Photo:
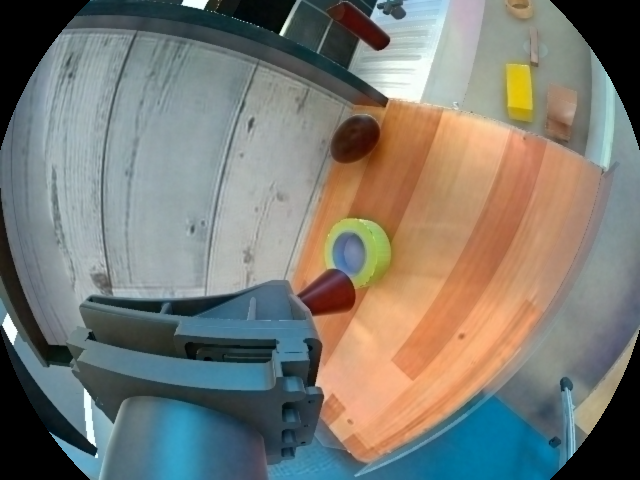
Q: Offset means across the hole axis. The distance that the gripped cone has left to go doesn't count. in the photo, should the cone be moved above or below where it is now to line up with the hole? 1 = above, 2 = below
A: 1
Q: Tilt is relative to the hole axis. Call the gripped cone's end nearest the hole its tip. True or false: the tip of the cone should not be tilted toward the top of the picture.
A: True
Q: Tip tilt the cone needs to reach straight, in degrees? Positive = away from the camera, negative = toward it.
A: -3°
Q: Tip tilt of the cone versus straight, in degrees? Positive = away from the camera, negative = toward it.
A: +3°
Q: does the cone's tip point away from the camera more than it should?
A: yes
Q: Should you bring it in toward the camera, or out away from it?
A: Out away from it
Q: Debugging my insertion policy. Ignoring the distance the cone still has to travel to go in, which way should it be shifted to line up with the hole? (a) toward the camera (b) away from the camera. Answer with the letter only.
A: b
